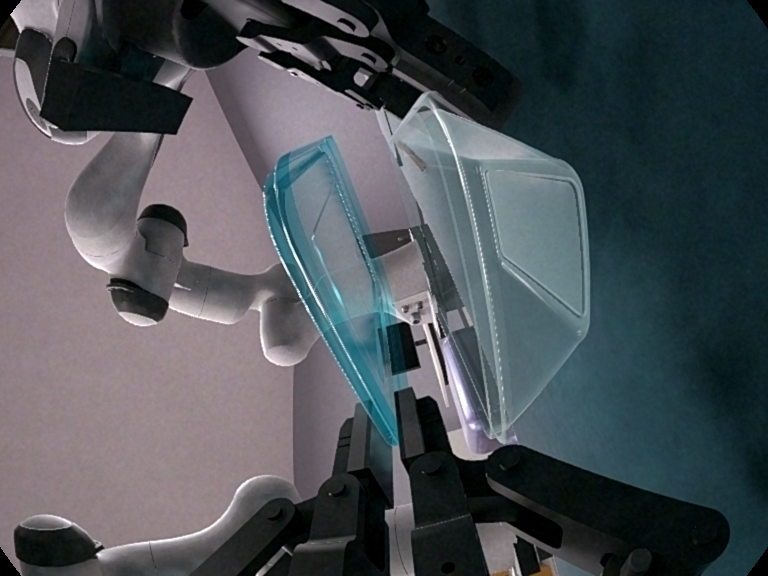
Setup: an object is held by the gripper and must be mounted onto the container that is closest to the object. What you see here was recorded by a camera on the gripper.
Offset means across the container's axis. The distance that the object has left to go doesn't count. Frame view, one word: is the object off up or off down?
up

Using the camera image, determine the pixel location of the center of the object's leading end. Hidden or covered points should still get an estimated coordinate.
(367, 264)

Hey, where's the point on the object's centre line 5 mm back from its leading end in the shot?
(357, 268)

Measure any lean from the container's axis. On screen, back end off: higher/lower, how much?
Lower, 1.8°

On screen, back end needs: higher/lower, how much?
Higher, 1.8°

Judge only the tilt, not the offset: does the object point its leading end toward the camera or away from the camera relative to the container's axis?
Toward

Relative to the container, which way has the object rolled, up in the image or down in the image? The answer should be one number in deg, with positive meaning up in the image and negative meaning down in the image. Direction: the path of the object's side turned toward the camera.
-7.9

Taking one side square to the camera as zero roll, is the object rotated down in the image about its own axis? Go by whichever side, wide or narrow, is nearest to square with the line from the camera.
Yes

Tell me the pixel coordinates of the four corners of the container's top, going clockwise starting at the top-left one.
(420, 92), (495, 460), (430, 299), (386, 142)

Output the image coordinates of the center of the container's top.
(429, 253)

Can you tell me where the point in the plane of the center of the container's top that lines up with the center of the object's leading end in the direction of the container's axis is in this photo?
(426, 247)

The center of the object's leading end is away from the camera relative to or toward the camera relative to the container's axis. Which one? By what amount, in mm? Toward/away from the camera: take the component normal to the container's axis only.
Can't tell exactly from this view: probably between 4.0 mm toward and 15.0 mm away. A closer look or another angle would help.

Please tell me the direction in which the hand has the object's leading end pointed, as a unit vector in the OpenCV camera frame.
[0.95, -0.31, -0.10]
